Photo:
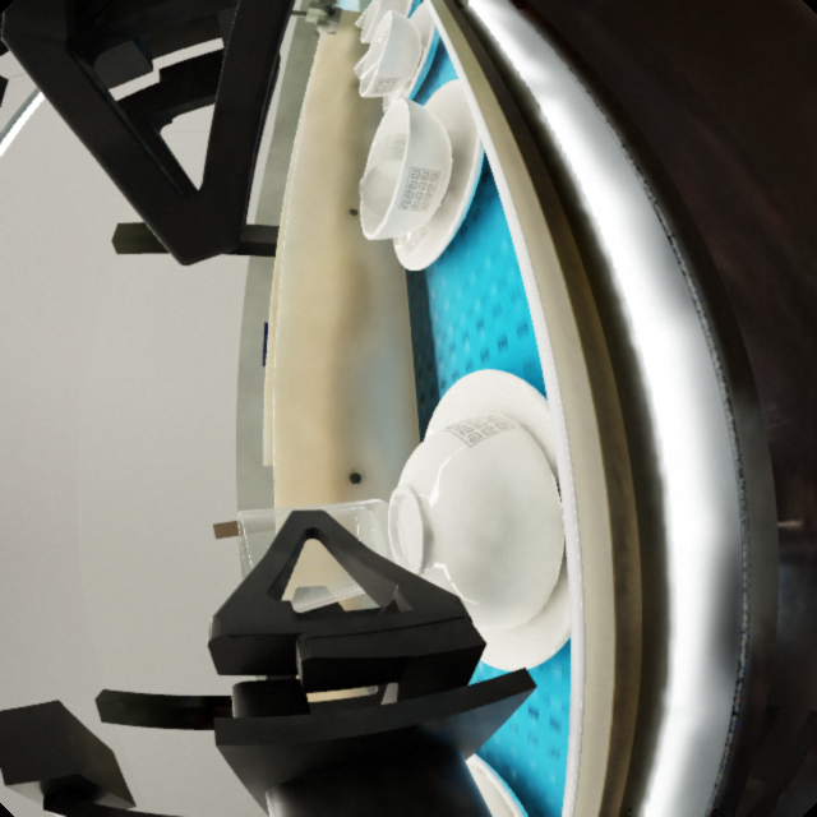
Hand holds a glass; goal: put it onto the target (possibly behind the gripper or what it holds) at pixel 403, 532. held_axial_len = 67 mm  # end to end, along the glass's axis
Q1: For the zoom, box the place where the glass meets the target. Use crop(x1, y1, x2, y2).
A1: crop(160, 430, 450, 720)
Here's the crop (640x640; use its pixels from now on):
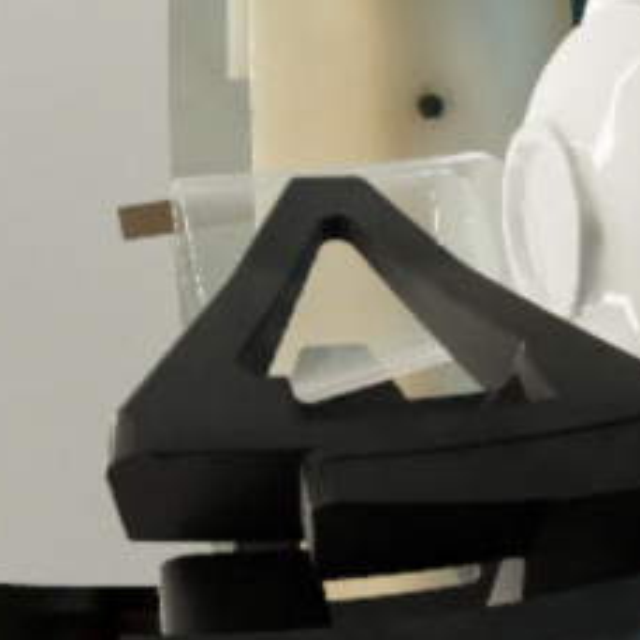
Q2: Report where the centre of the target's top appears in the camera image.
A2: (535, 226)
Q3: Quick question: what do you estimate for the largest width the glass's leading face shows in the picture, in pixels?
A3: 180
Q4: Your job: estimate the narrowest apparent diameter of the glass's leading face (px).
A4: 75
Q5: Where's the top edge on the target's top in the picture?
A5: (523, 121)
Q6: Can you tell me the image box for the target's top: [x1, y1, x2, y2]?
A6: [501, 122, 577, 328]
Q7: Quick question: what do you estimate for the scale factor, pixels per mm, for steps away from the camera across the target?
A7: 1.6
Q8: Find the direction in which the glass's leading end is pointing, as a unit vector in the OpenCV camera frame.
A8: [0.86, -0.06, 0.50]
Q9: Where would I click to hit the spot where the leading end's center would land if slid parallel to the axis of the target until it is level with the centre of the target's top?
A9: (534, 239)
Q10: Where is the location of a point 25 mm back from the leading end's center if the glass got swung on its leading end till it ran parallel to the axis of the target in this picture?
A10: (389, 252)
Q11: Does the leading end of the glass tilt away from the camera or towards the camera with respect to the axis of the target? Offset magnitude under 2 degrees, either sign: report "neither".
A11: Away
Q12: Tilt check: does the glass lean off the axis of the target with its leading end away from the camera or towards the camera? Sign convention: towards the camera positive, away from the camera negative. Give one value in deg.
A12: -6.5
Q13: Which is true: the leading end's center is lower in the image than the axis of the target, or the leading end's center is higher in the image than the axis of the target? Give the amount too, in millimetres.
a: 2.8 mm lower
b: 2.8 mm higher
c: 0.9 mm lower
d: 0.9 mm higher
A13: a
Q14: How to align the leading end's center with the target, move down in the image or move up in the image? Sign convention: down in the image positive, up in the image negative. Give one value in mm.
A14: -2.8
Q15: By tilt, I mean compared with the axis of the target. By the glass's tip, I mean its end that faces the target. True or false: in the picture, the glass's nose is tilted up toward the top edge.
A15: True
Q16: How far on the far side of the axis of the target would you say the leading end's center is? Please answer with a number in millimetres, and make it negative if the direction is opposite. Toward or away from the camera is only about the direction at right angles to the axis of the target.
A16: 1.7
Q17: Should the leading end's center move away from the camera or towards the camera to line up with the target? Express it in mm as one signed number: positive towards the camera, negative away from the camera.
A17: 1.7
